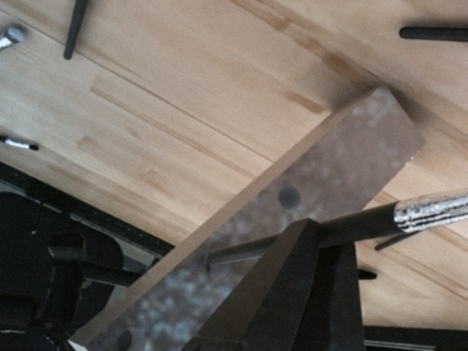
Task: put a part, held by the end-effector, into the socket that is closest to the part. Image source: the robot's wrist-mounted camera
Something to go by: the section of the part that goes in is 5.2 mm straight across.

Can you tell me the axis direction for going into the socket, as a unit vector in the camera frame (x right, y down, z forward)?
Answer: [-0.39, 0.21, 0.90]

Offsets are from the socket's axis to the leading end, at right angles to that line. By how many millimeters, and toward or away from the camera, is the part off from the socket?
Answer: 2.3 mm toward the camera.

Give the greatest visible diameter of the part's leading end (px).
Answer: 12

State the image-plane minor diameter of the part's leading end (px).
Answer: 11

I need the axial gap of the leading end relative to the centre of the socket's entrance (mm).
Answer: 1.0

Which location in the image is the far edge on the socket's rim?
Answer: (230, 261)

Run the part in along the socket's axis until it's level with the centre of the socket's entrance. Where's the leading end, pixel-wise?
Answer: (210, 258)

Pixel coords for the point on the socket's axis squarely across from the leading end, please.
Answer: (218, 263)

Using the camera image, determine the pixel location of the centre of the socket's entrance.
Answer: (217, 263)

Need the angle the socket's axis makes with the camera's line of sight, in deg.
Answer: 22

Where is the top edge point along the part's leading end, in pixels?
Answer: (210, 252)

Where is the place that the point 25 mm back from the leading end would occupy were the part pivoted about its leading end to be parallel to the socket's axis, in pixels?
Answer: (238, 252)

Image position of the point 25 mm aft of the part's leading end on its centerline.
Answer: (238, 252)

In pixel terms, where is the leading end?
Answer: (211, 258)

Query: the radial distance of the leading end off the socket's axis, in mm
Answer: 3.4
